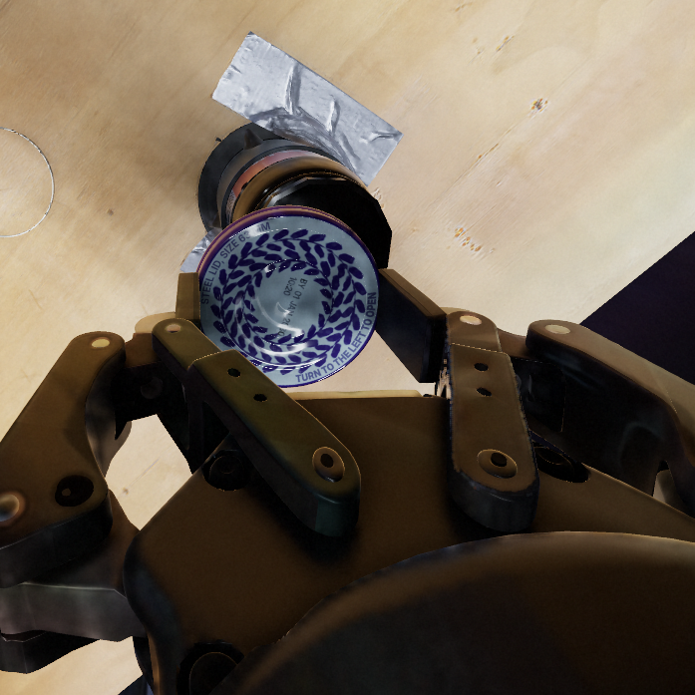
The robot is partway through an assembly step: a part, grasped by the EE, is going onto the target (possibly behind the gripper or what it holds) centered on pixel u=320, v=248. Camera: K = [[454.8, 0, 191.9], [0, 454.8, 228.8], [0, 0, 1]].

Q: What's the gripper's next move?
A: Tilt the part's back end 2 deg left, pivoting on its leading end. Shift the part 19.6 mm right and 9.6 mm up in the image. Then push it straight on.

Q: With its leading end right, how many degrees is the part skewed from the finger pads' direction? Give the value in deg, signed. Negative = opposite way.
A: 0
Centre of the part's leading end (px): [284, 295]
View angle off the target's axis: 22 deg
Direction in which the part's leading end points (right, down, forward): [-0.01, -0.23, 0.97]
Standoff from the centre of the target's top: 29.1 mm
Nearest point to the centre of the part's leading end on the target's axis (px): [340, 271]
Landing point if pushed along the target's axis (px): [272, 269]
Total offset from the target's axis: 21.9 mm
